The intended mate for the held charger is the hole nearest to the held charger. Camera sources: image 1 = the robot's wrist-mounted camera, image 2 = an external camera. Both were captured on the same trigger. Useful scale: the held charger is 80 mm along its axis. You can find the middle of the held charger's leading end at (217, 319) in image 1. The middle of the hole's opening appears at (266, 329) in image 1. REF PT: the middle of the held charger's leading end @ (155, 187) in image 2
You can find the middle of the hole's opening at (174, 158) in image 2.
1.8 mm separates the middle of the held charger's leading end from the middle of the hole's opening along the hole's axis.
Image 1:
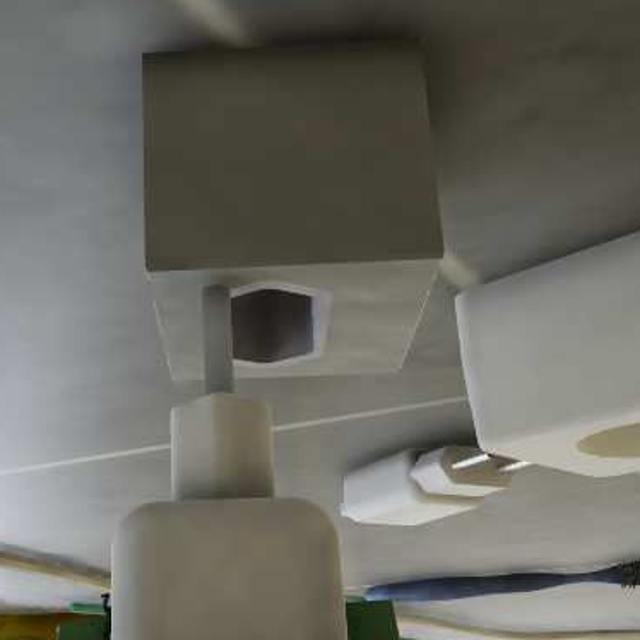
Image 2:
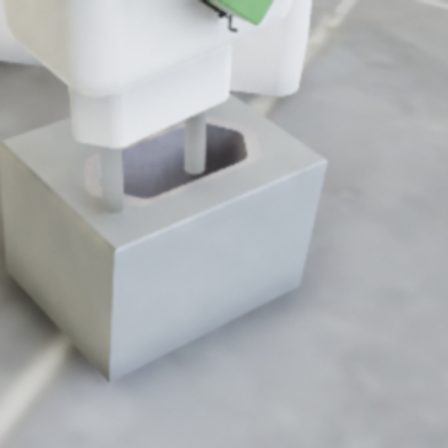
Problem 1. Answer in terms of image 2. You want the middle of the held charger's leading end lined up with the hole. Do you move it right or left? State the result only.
Right
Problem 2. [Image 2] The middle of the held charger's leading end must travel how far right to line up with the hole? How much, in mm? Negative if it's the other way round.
3.2
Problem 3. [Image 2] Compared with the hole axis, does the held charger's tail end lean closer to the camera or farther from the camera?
Closer
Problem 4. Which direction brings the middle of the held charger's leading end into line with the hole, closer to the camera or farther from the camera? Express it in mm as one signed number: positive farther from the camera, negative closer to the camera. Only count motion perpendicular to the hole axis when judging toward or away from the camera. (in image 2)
12.2
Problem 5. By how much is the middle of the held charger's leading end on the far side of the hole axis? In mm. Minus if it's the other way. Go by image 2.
-12.2
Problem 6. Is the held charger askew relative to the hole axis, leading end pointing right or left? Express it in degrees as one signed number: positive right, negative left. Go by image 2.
4.3
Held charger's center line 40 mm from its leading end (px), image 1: (228, 598)
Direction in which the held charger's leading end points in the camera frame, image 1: [-0.02, -0.89, 0.45]
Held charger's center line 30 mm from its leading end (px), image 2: (151, 41)
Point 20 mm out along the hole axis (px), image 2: (182, 66)
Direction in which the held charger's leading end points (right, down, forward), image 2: [0.03, 0.70, 0.71]
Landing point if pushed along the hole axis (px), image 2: (154, 194)
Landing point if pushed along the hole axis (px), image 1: (216, 307)
